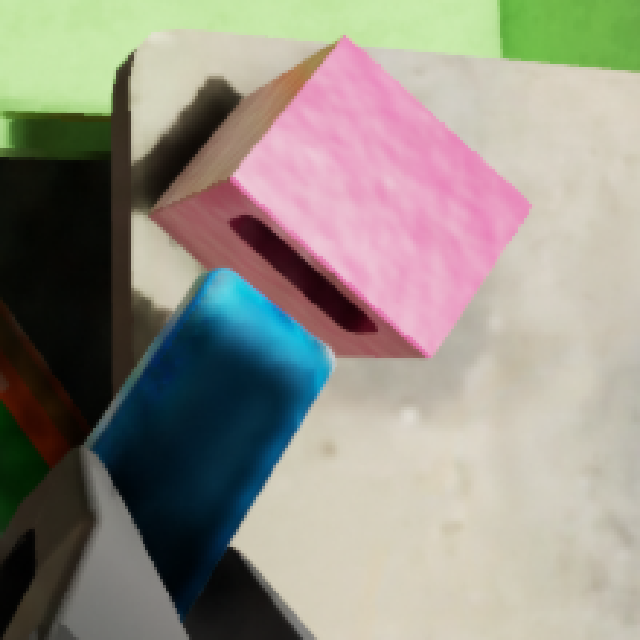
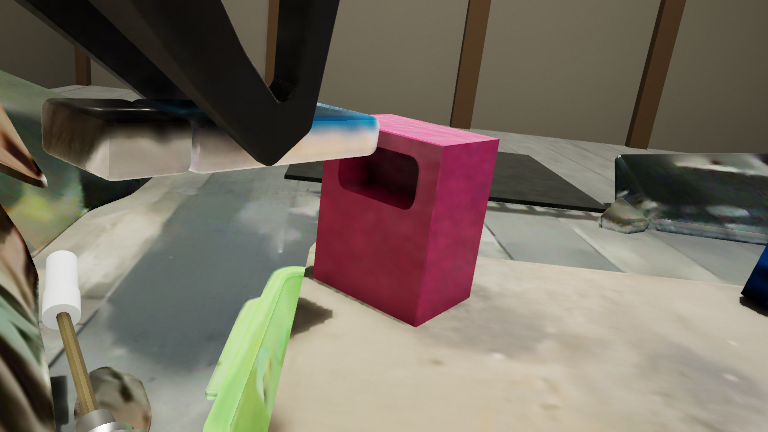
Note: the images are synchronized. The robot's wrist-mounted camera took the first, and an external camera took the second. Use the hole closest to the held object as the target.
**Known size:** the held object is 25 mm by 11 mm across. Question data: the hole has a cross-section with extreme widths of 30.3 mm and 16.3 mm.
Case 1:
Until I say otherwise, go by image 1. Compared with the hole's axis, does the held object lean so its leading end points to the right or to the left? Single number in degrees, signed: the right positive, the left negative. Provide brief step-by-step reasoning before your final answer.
Leading end at [273, 309]
30 mm back along its center line: [167, 476]
If it were straight, that would be at [155, 467]
The difference has a component of 14.4 px to the right
At about 6.86 px/mm, that's 14.4 / 6.86 = 2.1 mm
Its rear end leans asin(2.1 / 30) = 4° that way, so its leading end points to the left
Answer: -4

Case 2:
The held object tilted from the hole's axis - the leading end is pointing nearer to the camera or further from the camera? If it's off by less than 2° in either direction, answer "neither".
neither

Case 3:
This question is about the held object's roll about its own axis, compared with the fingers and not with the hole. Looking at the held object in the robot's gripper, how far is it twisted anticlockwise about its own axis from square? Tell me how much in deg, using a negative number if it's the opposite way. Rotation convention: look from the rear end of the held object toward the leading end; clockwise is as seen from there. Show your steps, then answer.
Across its leading end, its midline runs from [214, 262] to [331, 355]
Square in the fingers, that would run from [218, 262] to [327, 355]
So it's rolled about 8° anticlockwise
Answer: 8

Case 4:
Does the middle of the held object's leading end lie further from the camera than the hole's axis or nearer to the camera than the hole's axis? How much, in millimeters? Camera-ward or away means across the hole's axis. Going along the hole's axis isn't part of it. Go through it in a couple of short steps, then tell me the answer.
Image 1: leading end at [273, 309], hole at [301, 275]
Image 2: leading end at [346, 128], hole at [376, 173]
Let g be the gap along the axis, d the offset away from image 1's camera, and s the offset to the right in image 1
s ≈ -0.3 mm
In image 1 it looks 7.0 mm out along the axis: 0.96 g + 0.28 d = 7.0
In image 2 it looks -14.0 mm across the axis (down is positive): 0.99 d + 0.12 s = -14.0
Solving: g = 11.4 mm, d = -14.1 mm
Answer: nearer, 14.1 mm

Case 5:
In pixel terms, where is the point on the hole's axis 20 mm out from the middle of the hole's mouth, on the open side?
[232, 368]

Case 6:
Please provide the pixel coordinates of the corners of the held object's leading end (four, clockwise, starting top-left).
[204, 265], [224, 259], [345, 355], [319, 356]

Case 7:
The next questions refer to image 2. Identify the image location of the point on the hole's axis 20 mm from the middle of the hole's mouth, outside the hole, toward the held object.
[330, 181]

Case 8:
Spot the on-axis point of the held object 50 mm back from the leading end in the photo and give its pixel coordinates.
[200, 133]

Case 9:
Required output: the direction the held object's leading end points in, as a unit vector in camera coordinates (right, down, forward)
[0.56, -0.15, 0.82]

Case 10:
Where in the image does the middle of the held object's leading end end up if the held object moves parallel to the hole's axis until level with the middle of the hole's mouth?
[371, 126]

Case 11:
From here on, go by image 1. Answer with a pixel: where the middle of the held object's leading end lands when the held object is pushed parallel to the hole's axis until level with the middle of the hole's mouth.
[314, 254]
